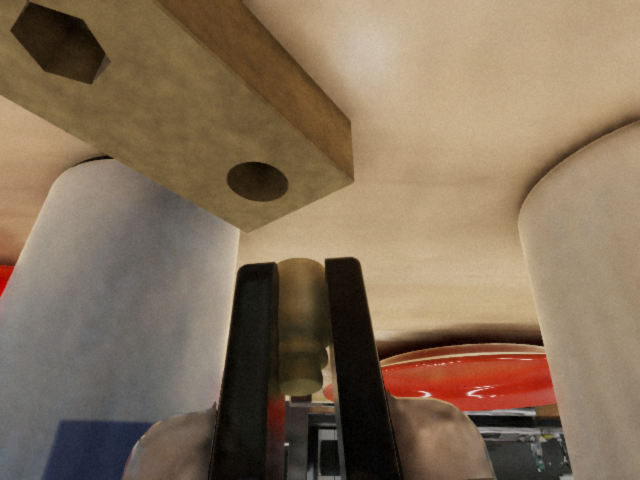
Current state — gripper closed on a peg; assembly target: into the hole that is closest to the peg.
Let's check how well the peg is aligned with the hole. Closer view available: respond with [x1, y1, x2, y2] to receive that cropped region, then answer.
[100, 120, 420, 440]
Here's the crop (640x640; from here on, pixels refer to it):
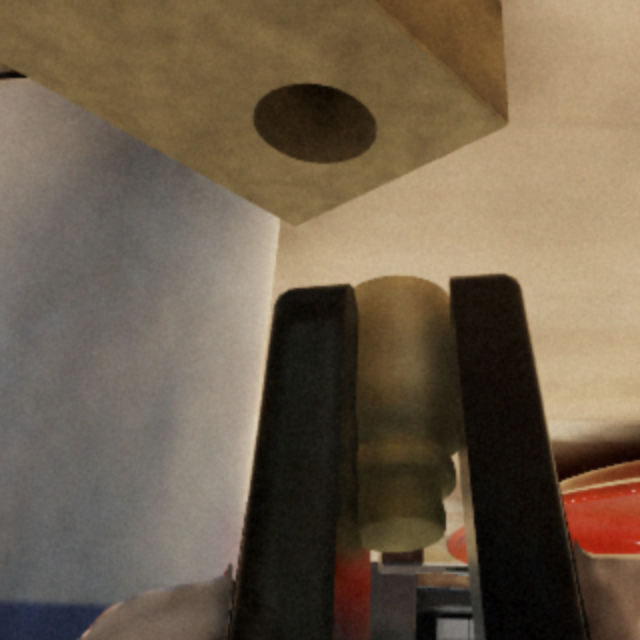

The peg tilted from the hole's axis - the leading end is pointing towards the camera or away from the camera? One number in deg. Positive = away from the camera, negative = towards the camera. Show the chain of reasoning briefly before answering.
If it were straight, the peg would be seen about 64° from end-on
It's seen about 54° from end-on
Its rear end leans 64 - 54 = 10° towards the camera, so its leading end points away from the camera
Answer: 10

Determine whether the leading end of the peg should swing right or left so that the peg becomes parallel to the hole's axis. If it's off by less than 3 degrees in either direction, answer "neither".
neither

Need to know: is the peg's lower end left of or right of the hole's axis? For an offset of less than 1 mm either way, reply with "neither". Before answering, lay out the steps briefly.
Leading end at (395, 310), hole at (315, 126)
Gap along the axis ≈ 25.3 mm
Pushed straight in, it lands at (401, 129)
Its miss has a component of 85.6 px right
Scale that way ≈ 7.98 px/mm
Offset = 85.6 / 7.98 = 10.7 mm
Answer: right

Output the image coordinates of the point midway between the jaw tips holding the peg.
(403, 339)

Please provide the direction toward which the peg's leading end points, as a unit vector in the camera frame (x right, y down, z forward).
[-0.06, -0.75, 0.66]

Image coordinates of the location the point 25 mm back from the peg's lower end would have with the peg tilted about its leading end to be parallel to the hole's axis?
(388, 553)

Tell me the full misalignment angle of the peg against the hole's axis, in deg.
11 degrees
